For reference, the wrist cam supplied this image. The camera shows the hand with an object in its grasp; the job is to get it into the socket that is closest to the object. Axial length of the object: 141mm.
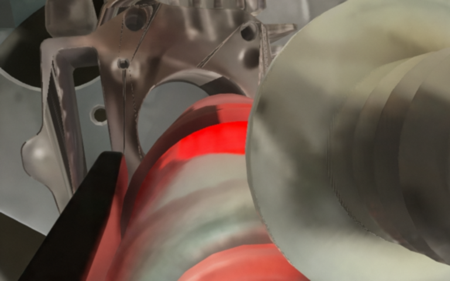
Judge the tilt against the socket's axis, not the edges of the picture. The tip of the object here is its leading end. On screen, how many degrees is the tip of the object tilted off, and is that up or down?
5°, up
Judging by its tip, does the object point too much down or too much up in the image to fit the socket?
up
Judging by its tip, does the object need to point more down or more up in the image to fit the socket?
down
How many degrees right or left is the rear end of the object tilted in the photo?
10° left.
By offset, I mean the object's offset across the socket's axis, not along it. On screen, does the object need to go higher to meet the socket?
Yes
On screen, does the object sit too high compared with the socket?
No
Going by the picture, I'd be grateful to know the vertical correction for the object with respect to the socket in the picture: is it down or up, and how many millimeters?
Up, 9.9 mm
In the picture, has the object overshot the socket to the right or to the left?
It has overshot to the right.
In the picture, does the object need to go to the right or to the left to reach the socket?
It needs to go to the left.
